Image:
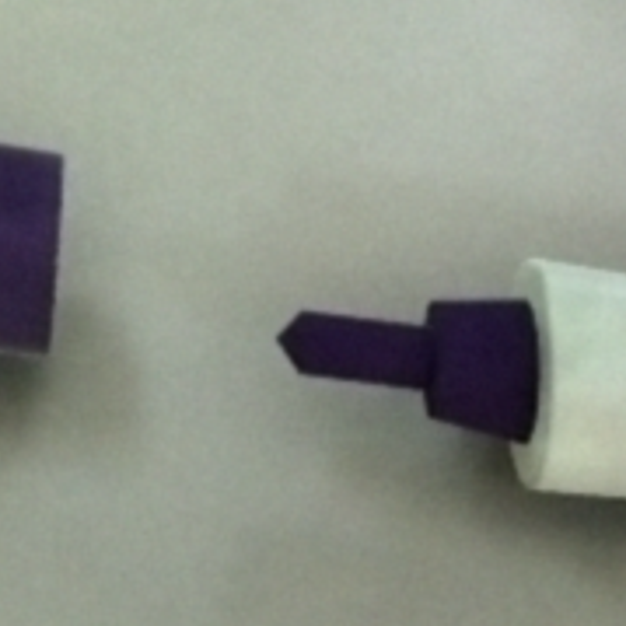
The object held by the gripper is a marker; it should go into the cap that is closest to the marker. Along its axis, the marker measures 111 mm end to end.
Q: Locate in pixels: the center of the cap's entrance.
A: (58, 254)

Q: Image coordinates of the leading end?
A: (274, 338)

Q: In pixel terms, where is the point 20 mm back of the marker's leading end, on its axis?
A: (538, 372)

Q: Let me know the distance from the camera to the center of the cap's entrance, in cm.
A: 19.5 cm

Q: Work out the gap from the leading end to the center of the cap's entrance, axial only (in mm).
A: 17 mm

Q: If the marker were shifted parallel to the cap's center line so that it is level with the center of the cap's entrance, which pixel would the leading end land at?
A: (54, 308)

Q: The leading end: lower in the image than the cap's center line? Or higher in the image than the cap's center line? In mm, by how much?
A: lower, 4 mm
